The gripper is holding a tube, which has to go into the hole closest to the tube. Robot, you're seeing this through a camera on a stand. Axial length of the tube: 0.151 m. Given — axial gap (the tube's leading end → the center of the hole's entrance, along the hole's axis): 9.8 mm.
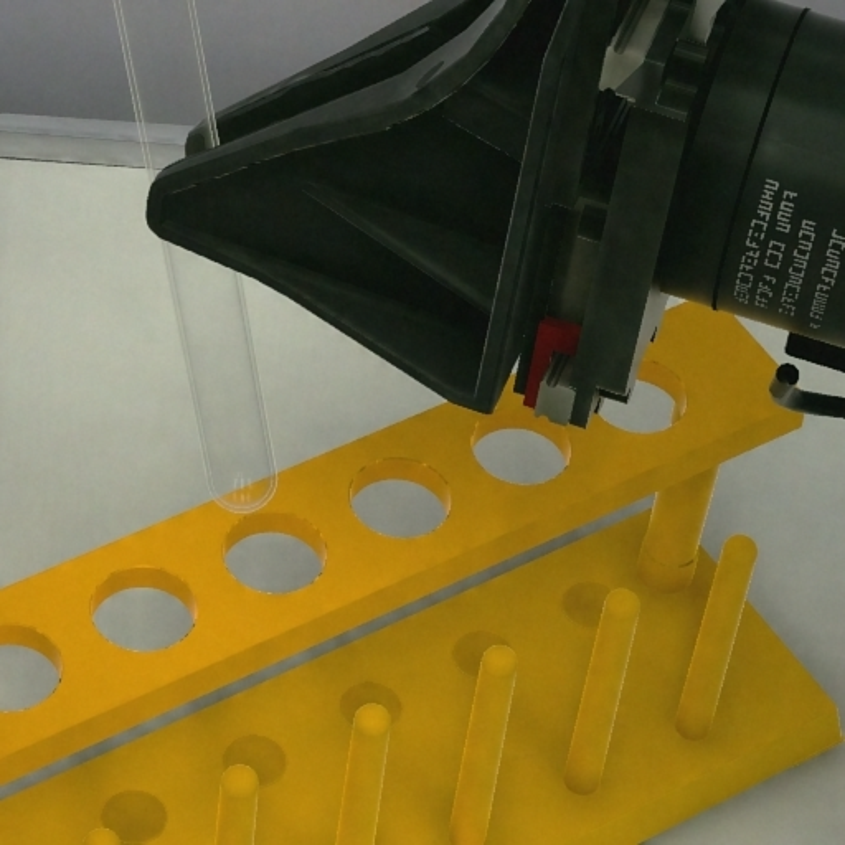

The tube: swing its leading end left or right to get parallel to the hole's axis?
Left
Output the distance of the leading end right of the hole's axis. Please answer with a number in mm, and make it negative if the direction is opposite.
-6.7
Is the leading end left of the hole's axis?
Yes
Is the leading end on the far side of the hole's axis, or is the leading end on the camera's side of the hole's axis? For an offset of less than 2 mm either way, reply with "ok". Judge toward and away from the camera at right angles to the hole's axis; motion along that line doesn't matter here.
Far side
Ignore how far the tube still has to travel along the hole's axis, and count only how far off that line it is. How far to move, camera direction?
3.9 mm toward the camera.
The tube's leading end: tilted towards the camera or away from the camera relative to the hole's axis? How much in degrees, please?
Towards, 11.5°
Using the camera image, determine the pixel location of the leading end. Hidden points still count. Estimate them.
(247, 505)
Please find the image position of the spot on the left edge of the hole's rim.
(222, 546)
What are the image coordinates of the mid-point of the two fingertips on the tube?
(175, 143)
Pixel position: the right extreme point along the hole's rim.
(326, 556)
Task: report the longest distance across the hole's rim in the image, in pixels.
103 px
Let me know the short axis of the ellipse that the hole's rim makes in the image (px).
80 px
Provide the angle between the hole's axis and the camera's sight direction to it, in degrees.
38.8°
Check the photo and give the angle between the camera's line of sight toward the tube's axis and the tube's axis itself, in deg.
52.2°
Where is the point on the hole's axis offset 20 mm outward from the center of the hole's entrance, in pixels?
(280, 491)
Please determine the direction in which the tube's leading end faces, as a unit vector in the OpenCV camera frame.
[0.11, 0.79, 0.60]
